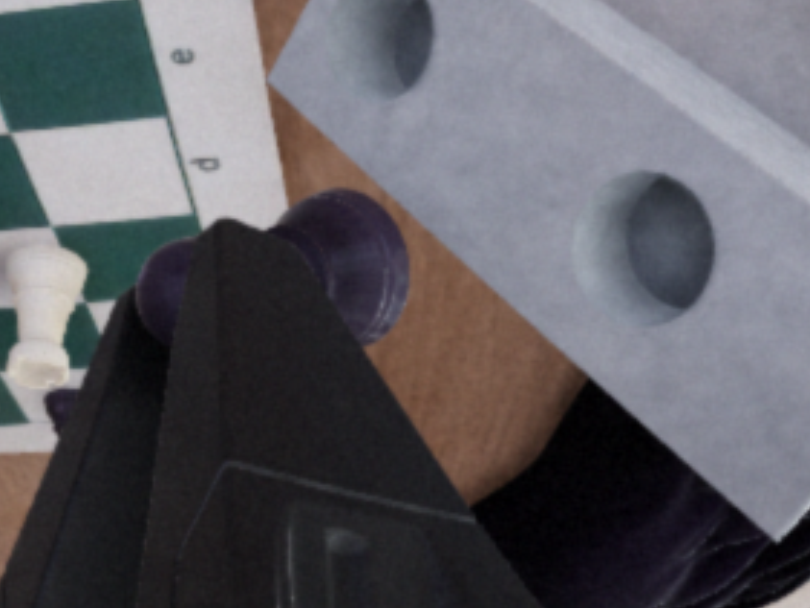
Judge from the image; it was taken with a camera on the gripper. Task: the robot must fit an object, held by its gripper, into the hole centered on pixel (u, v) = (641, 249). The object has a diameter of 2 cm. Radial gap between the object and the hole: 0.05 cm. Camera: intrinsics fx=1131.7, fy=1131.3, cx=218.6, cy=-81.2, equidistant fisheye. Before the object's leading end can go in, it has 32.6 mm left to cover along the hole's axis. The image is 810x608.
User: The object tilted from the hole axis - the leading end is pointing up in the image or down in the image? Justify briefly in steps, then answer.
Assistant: Leading end at [342, 268]
30 mm back along its center line: [163, 299]
If it were straight, that would be at [160, 285]
The difference has a component of 14.2 px down in the image
At about 9.62 px/mm, that's 14.2 / 9.62 = 1.5 mm
Its tail end leans asin(1.5 / 30) = 3° that way, so its leading end points up in the image
So: up
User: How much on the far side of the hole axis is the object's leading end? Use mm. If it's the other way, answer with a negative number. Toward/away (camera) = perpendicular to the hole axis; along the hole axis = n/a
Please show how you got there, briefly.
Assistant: Leading end at [342, 268], hole at [641, 249]
Gap along the axis ≈ 32.6 mm
Pushed straight in, it lands at [482, 252]
Its miss has a component of 158.1 px farther from the camera
Scale that way ≈ 6.37 px/mm
Offset = 158.1 / 6.37 = 24.8 mm
So: 24.8
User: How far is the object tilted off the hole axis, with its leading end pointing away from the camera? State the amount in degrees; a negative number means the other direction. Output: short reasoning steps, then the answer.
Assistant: If it were straight, the object would be seen about 38° from end-on
It's seen about 38° from end-on
Its tail end leans 38 - 38 = 0°
So: 0
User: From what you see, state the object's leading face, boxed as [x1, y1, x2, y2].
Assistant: [280, 187, 411, 348]
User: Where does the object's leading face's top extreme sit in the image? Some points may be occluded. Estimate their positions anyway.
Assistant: [331, 188]
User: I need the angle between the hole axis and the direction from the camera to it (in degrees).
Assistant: 24 degrees
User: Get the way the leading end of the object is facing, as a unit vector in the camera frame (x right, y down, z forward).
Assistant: [0.69, 0.12, 0.71]
